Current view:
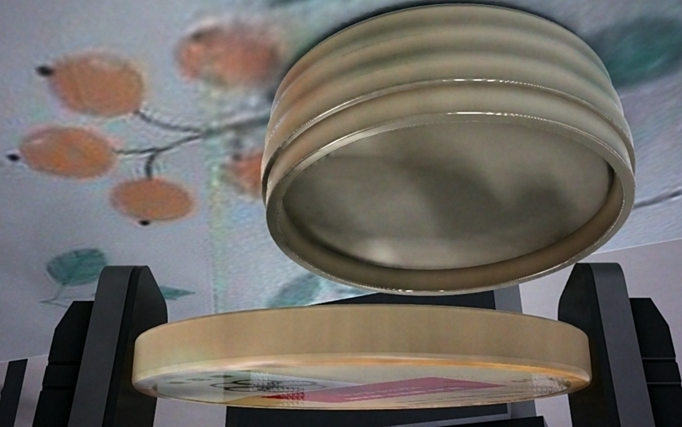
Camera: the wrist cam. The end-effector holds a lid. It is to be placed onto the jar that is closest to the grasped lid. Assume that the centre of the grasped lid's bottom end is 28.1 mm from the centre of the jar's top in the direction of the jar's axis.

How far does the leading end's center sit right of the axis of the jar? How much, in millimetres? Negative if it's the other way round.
-17.0

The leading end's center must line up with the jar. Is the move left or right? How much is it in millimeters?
right, 17.0 mm
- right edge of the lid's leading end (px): (583, 343)

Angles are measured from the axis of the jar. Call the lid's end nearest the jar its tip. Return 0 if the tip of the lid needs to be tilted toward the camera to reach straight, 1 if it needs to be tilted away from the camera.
1

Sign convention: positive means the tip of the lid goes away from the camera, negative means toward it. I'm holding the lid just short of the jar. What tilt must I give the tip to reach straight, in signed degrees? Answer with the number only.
12
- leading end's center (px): (362, 347)

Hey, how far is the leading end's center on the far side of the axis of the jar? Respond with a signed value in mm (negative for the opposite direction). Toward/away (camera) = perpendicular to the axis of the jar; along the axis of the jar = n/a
-8.5

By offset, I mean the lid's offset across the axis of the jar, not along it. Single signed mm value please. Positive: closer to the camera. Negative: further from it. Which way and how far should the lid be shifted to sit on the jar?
-8.5
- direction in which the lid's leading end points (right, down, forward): [-0.01, -0.94, 0.35]
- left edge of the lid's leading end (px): (147, 351)
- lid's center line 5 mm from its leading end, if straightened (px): (362, 376)
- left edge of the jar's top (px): (267, 231)
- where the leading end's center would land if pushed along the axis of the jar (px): (359, 205)
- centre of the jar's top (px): (448, 222)

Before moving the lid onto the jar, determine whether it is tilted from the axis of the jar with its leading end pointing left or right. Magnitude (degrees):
right, 2 degrees

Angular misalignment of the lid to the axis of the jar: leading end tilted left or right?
right
